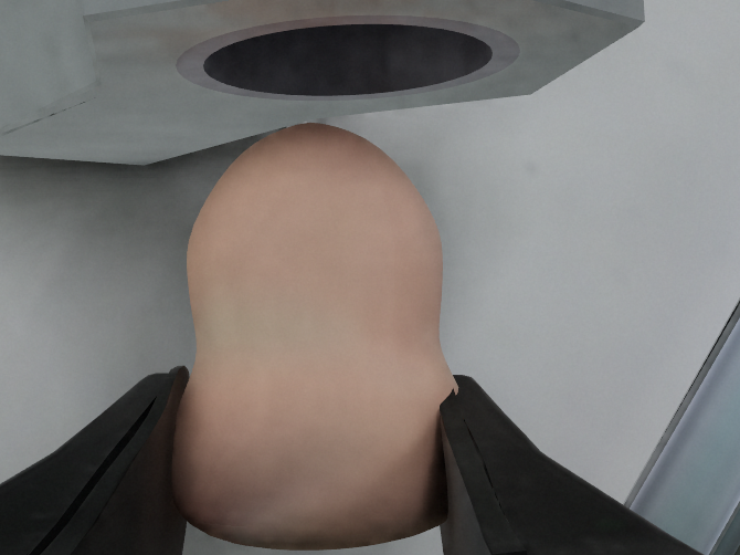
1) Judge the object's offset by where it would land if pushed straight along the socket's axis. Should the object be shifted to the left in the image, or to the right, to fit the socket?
It should be shifted to the right.
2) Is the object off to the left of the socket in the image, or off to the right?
It's off to the left.
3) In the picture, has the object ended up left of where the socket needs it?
Yes
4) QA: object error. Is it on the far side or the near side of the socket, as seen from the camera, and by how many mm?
Far side, 6.5 mm
